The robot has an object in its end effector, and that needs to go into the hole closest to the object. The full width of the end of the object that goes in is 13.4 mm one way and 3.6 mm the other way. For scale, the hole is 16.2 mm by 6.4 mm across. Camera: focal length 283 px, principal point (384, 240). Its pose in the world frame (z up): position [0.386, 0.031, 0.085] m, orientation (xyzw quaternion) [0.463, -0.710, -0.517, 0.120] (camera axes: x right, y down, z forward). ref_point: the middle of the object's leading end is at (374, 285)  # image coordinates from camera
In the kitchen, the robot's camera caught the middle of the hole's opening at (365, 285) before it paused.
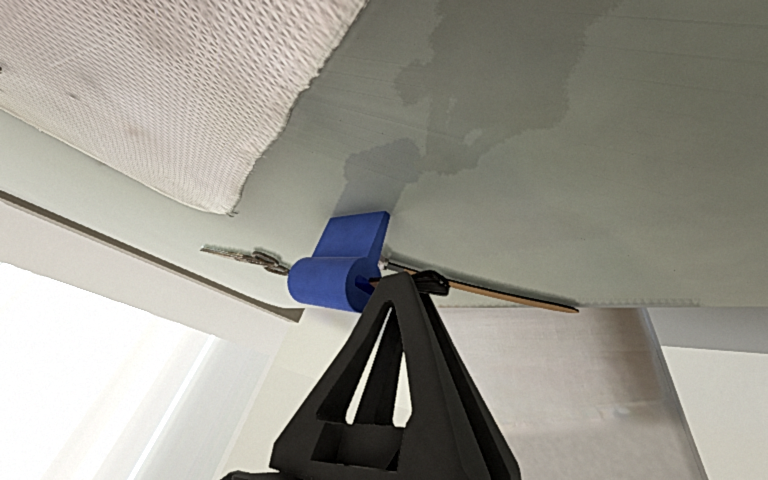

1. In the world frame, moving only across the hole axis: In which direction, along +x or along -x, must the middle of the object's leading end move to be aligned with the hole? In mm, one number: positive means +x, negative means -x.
4.4
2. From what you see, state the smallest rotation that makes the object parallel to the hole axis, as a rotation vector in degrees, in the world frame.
[-5, 0, -1]
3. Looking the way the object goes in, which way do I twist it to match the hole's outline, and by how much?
Counterclockwise, 8°
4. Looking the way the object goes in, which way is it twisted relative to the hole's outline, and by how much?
Clockwise, 8°
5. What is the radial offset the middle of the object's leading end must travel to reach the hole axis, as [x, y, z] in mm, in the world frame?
[4.4, 0.0, 2.1]
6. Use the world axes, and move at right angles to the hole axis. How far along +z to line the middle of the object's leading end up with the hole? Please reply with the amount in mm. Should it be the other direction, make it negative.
2.1
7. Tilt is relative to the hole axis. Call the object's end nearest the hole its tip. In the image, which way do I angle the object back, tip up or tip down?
Tip up
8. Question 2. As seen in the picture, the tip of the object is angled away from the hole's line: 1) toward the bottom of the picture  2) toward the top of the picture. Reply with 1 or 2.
1
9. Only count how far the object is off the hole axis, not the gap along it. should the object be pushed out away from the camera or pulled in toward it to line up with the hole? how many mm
pulled in toward the camera, 4.9 mm
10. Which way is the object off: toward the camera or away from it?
Away from the camera, 4.9 mm.
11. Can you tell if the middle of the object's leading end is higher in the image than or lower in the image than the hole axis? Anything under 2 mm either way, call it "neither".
neither
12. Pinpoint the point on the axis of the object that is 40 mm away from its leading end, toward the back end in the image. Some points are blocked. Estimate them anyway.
(445, 283)
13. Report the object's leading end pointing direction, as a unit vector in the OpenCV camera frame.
[-0.79, 0.12, 0.60]
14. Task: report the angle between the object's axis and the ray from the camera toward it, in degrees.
50 degrees
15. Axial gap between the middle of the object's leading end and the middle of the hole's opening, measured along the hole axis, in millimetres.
2.0 mm
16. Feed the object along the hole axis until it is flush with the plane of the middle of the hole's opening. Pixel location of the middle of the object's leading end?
(371, 285)
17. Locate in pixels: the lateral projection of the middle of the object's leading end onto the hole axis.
(368, 285)
